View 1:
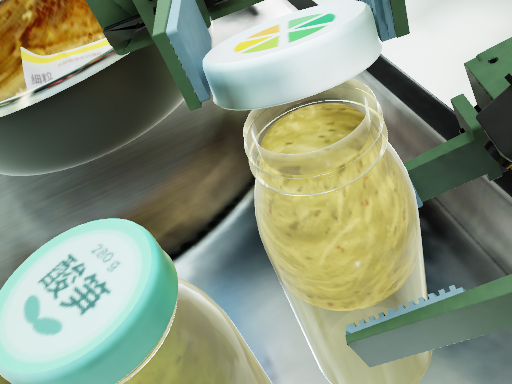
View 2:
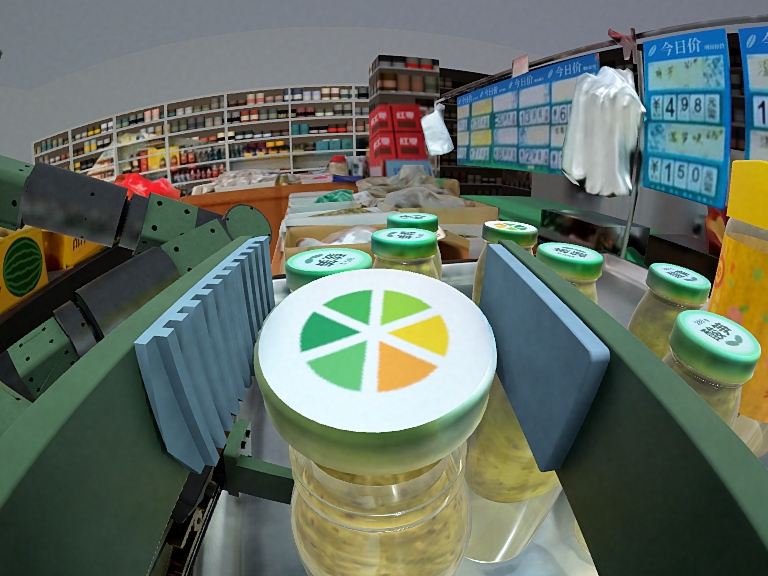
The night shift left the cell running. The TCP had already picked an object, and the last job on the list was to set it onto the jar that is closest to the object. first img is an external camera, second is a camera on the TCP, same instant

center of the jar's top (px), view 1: (306, 112)
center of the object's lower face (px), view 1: (295, 72)
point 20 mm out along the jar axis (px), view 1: (291, 58)
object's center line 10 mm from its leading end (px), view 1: (285, 40)
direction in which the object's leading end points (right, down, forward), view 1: [0.31, 0.83, 0.46]
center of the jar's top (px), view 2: (377, 424)
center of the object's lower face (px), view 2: (375, 372)
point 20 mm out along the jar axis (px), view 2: (375, 358)
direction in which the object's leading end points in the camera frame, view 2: [0.00, 0.82, 0.58]
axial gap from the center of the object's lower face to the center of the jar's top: 15.7 mm
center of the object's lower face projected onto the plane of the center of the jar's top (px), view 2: (377, 421)
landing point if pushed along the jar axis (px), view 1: (306, 114)
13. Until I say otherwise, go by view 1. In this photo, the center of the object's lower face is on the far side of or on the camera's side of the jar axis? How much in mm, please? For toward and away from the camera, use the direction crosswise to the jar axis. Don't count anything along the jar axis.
camera's side, 0.9 mm
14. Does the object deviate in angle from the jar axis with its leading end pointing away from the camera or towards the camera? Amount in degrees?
towards, 14°
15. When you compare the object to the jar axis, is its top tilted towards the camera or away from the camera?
away
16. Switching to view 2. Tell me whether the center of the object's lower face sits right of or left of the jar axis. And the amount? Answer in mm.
0.0 mm
